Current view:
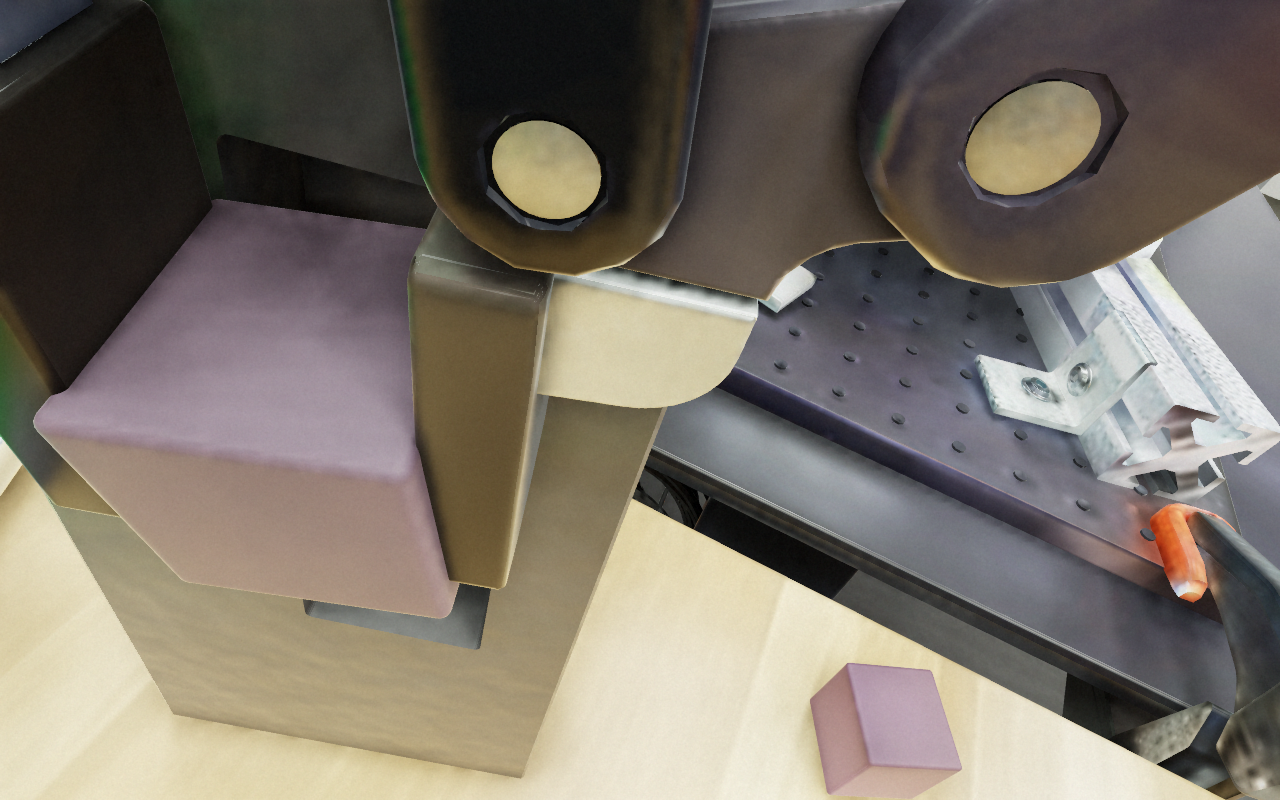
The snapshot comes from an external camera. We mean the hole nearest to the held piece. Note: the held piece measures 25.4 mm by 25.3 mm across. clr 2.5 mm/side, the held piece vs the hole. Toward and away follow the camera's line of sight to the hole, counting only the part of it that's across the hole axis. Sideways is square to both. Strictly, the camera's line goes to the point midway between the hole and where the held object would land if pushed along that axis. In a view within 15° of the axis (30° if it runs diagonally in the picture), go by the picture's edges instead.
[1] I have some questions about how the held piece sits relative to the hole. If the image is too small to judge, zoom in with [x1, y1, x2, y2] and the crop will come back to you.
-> [0, 0, 760, 760]
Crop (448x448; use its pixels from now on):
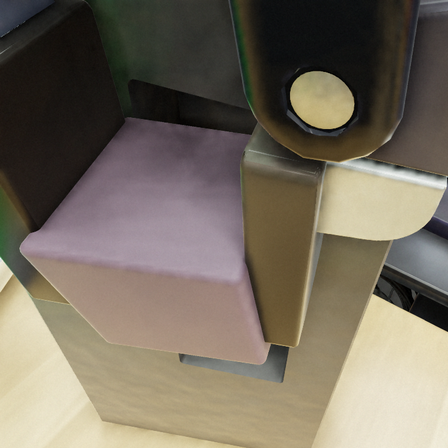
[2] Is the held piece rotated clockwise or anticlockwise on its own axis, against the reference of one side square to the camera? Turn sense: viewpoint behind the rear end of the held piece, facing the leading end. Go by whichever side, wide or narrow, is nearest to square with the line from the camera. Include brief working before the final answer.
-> Across its leading end, its midline runs from (151, 175) to (297, 196)
Square to the camera, that would run from (148, 150) to (292, 217)
So it's rolled about 27° anticlockwise
=> anticlockwise
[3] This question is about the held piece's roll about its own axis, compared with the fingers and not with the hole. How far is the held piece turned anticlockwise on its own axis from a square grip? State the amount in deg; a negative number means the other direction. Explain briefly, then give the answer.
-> Across its leading end, its midline runs from (151, 175) to (297, 196)
Square in the fingers, that would run from (149, 169) to (297, 202)
So it's rolled about 6° anticlockwise
=> 6
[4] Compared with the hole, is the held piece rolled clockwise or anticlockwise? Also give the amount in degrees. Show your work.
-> Across its leading end, its midline runs from (151, 175) to (297, 196)
Matched to the hole, that would run from (148, 168) to (297, 203)
So it's rolled about 8° anticlockwise
=> anticlockwise, 8°
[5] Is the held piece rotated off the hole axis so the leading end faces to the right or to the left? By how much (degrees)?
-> left, 3°
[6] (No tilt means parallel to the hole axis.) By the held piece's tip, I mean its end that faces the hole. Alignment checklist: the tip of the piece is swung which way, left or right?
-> left
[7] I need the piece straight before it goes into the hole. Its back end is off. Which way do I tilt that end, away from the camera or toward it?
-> Toward the camera.
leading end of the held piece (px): (224, 186)
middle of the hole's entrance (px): (230, 182)
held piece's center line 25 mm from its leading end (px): (161, 315)
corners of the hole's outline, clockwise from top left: (126, 76), (328, 130), (305, 257), (153, 222)
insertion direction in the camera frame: [0.10, -0.69, 0.71]
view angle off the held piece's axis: 51°
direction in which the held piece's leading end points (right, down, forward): [0.11, -0.77, 0.63]
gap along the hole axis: 1.8 mm
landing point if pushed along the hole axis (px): (228, 180)
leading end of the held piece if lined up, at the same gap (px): (226, 188)
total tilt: 7°
